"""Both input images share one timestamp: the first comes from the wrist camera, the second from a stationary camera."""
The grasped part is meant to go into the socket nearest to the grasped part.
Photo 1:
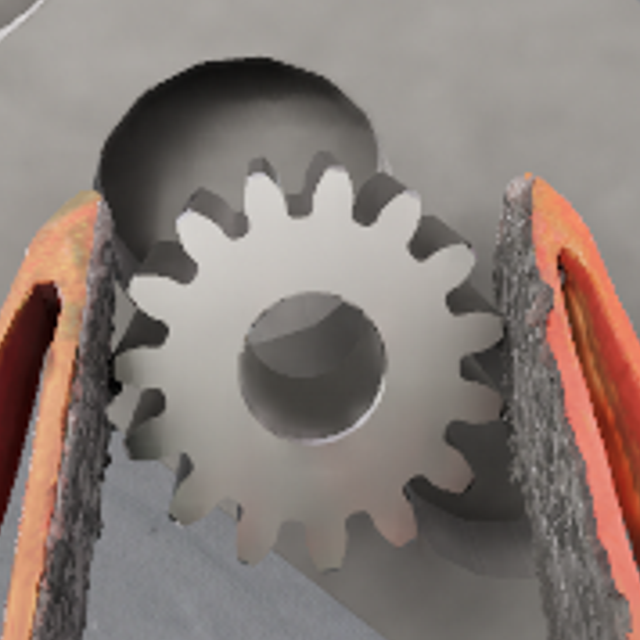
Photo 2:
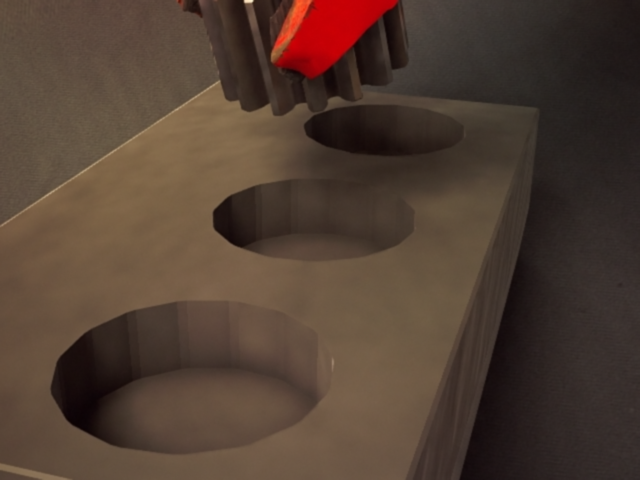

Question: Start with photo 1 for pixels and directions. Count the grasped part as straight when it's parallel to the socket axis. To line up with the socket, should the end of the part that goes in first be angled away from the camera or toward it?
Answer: toward

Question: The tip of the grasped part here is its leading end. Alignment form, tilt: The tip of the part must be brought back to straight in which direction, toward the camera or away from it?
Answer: The tip must be brought back 15° toward the camera.

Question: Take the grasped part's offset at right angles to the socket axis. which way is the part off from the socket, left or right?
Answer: right

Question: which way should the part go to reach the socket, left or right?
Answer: left

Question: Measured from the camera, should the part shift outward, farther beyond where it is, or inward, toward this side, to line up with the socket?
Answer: Inward
